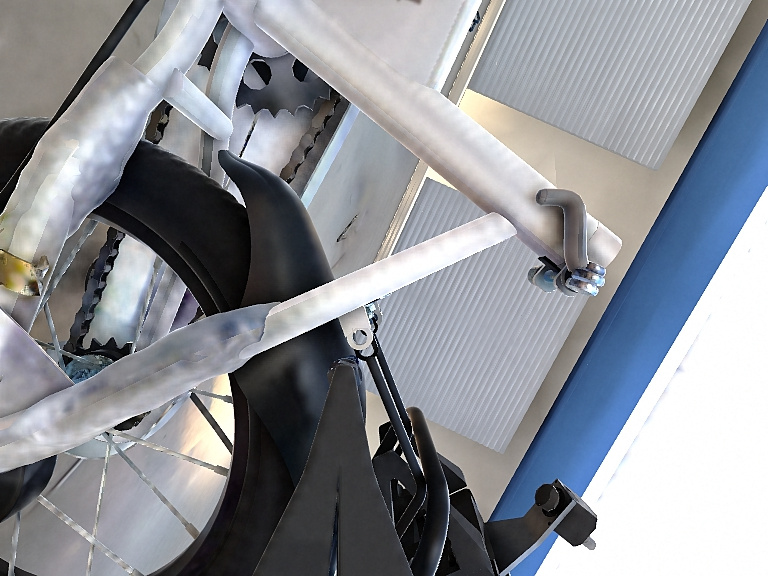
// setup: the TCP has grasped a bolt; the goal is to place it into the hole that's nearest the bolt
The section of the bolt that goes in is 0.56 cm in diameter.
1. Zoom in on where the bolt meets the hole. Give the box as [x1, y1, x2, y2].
[320, 310, 420, 410]
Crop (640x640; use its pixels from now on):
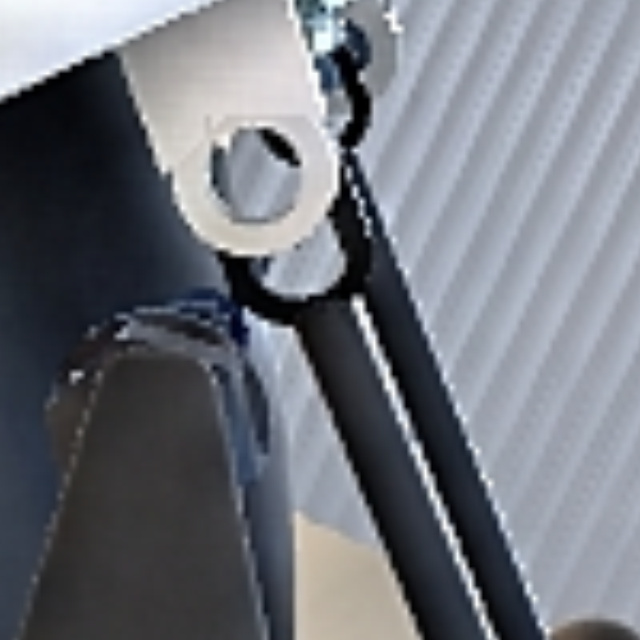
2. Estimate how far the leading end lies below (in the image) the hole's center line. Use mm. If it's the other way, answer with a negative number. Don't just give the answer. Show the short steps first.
Leading end at (203, 334), hole at (253, 176)
Gap along the axis ≈ 27.1 mm
Pushed straight in, it lands at (251, 231)
Its miss has a component of 55.8 px down in the image
Scale that way ≈ 13.44 px/mm
Offset = 55.8 / 13.44 = 4.2 mm
So: 4.2
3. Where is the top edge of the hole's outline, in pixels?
(253, 127)
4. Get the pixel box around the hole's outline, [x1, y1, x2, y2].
[204, 127, 302, 224]
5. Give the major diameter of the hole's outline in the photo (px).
98 px
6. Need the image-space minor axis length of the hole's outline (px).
95 px
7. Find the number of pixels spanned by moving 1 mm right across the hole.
13.6
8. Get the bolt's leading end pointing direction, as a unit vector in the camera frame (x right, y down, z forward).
[0.04, -0.05, 1.00]
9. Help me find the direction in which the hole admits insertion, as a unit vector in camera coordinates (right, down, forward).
[0.04, -0.07, 1.00]
